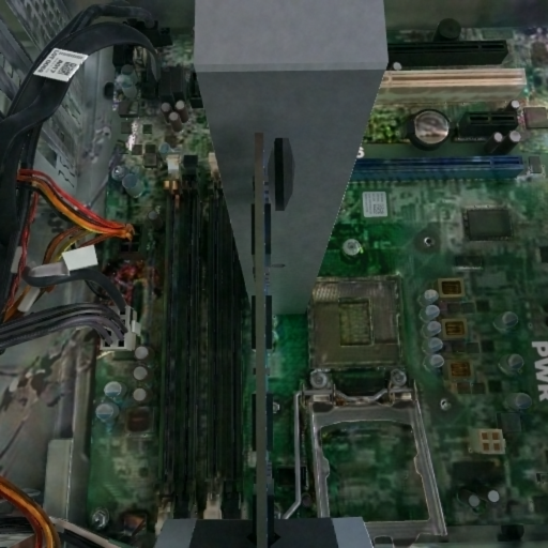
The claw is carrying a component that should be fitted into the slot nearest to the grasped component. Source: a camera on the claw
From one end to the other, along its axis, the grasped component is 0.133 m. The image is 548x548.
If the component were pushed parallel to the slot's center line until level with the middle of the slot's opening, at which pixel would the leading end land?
[261, 165]
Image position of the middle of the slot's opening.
[280, 180]
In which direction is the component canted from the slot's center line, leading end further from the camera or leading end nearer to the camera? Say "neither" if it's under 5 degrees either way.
neither
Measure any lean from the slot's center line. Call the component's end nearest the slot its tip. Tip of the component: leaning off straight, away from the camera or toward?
Toward
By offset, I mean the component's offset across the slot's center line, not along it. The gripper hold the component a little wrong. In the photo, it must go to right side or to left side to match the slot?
Right side
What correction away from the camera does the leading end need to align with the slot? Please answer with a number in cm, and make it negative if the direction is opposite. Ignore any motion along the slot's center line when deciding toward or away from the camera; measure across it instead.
0.6
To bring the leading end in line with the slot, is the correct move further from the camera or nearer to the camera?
further
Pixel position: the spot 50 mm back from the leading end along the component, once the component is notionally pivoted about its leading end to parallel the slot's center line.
[264, 472]
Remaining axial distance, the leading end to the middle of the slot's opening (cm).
0.1 cm
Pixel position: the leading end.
[261, 170]
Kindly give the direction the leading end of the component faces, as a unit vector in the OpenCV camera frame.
[-0.01, -0.98, 0.18]
